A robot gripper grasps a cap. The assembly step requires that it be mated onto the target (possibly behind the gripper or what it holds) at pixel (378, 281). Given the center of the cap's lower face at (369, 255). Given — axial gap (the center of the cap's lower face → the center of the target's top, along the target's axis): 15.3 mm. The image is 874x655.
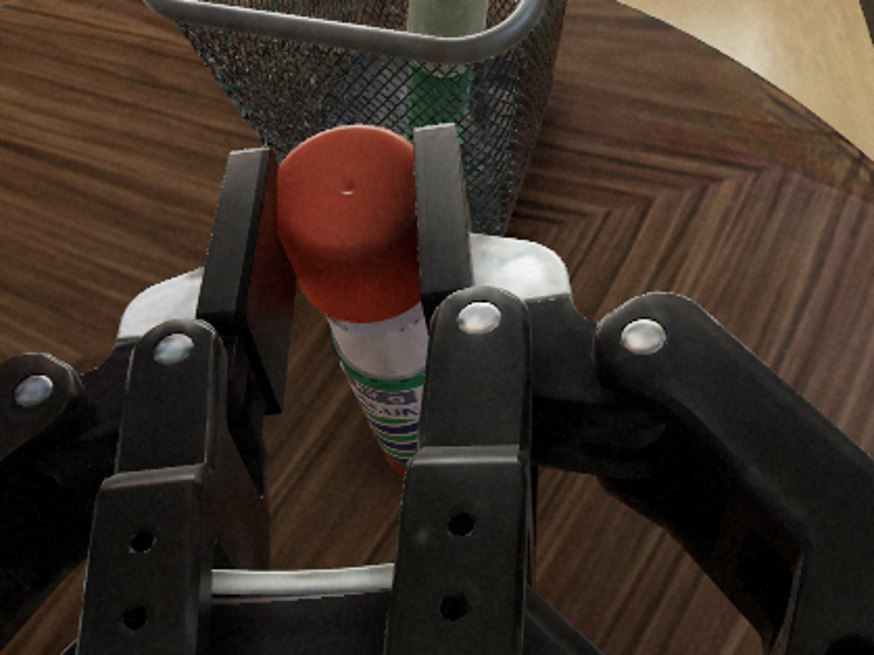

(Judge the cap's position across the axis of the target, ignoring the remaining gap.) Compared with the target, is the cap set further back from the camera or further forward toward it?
Further forward
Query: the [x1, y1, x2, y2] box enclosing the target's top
[317, 227, 441, 338]
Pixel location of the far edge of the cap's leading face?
(349, 196)
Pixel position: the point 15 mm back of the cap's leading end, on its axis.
(354, 209)
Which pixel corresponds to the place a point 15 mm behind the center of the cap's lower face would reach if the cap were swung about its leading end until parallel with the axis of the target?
(354, 210)
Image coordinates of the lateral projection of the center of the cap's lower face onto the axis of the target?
(365, 241)
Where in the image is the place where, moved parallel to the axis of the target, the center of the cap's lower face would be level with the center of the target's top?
(382, 294)
